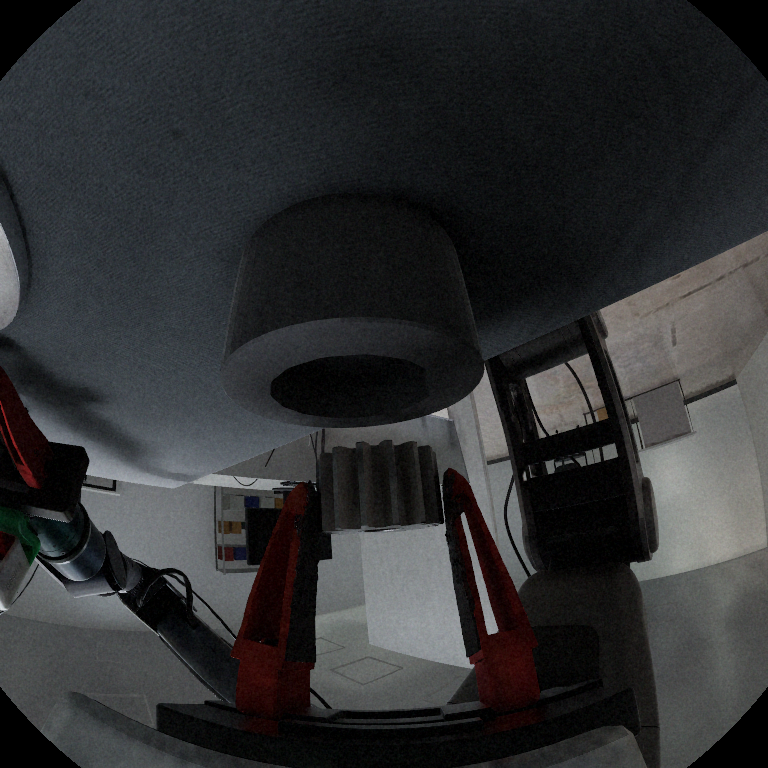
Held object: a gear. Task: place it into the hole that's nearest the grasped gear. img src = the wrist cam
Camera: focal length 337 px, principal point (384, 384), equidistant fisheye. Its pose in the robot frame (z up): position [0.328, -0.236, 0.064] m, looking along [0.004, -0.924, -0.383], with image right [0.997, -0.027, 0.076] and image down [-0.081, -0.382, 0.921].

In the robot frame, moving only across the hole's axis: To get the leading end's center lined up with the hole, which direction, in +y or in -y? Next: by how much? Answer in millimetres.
+y, 37 mm
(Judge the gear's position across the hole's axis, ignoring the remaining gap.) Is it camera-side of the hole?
No.
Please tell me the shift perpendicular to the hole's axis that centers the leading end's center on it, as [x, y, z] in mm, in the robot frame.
[-3.4, 36.6, 0.0]
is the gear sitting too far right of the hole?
yes
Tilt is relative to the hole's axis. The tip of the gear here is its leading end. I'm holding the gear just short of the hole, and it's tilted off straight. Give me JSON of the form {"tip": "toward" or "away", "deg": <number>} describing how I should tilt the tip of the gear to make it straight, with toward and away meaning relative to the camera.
{"tip": "toward", "deg": 5}
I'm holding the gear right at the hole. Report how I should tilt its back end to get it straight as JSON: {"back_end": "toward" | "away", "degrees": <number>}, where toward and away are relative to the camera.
{"back_end": "away", "degrees": 5}
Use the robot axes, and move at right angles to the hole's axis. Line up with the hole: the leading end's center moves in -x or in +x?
-x
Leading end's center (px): (375, 458)
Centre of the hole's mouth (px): (353, 393)
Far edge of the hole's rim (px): (356, 417)
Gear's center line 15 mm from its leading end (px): (378, 500)
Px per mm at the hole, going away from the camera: 1.4
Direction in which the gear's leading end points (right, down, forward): [-0.08, -0.88, 0.47]
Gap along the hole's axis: 11 mm
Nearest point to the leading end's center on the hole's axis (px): (355, 435)
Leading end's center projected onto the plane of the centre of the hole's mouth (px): (373, 428)
